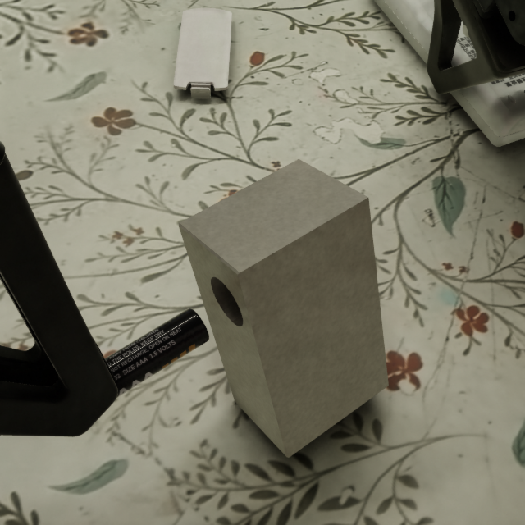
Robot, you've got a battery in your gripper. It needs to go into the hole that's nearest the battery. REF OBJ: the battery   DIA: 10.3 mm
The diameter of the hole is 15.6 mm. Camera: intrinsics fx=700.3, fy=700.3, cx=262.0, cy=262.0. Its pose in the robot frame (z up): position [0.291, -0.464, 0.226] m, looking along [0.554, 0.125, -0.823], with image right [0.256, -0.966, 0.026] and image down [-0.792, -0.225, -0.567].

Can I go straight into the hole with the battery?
Yes. It's lined up and straight, so push it straight in.

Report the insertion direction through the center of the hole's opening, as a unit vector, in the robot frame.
[0.78, -0.63, 0.00]

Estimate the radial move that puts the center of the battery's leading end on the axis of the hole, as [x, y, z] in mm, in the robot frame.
[0.5, 0.6, 1.4]
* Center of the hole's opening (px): (226, 301)
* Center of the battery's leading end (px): (200, 323)
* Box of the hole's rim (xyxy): [210, 277, 243, 326]
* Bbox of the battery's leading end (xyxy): [190, 306, 211, 339]
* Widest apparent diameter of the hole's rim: 57 px
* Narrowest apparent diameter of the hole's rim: 16 px
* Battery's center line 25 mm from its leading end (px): (119, 372)
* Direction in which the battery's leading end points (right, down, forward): [0.80, -0.48, 0.35]
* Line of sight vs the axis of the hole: 73.5°
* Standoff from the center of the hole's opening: 9.1 mm
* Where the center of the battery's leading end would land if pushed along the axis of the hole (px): (228, 306)
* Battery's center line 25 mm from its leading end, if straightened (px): (119, 372)
